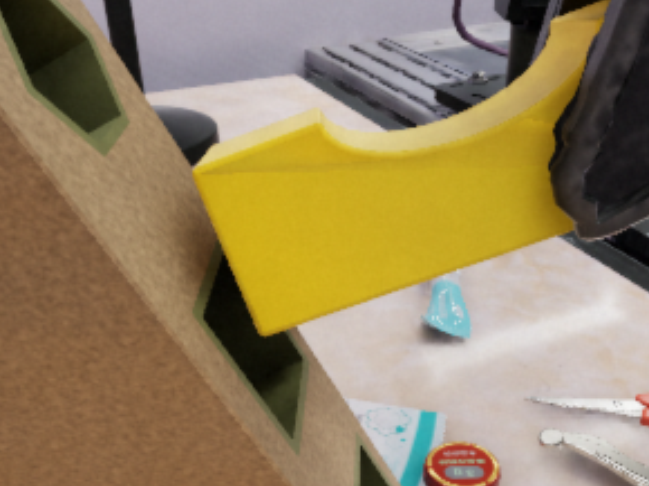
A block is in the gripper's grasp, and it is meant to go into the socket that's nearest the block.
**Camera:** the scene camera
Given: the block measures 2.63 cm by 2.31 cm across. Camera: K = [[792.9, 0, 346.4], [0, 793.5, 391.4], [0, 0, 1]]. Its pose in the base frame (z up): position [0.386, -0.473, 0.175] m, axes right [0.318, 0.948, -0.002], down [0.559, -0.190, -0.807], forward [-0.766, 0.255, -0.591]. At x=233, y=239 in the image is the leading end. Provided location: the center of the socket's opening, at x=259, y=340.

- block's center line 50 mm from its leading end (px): x=542, y=128
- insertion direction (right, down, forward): [-0.89, 0.35, 0.30]
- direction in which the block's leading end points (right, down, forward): [-0.94, 0.32, 0.10]
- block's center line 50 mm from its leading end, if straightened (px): x=539, y=90
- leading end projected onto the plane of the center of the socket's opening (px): x=201, y=254
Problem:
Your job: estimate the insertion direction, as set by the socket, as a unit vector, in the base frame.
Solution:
[-0.32, -0.83, -0.46]
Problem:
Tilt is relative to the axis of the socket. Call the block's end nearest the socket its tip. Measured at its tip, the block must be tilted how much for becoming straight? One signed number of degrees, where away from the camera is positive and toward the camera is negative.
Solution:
+11°
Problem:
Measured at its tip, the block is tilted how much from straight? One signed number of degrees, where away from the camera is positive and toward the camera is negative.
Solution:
-11°
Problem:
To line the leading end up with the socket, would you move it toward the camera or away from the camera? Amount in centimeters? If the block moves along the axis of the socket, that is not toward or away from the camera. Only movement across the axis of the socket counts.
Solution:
away, 0.64 cm
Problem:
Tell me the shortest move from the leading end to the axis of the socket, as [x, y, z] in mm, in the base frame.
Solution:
[3.2, 7.5, -15.7]
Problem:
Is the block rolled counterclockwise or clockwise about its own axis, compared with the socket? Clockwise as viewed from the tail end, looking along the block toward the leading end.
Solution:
clockwise
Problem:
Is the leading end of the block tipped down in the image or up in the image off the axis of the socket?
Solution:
up
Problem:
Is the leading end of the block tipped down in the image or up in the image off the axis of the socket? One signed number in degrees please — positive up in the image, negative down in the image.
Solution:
5
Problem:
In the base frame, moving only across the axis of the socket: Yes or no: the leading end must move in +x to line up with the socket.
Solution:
yes
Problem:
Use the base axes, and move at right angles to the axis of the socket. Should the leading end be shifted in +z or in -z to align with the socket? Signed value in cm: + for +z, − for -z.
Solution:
-1.57
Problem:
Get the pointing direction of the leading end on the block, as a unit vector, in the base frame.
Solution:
[-0.20, -0.93, -0.31]
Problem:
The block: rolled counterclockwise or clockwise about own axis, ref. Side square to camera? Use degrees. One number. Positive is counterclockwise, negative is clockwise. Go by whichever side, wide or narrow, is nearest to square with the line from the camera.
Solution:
11
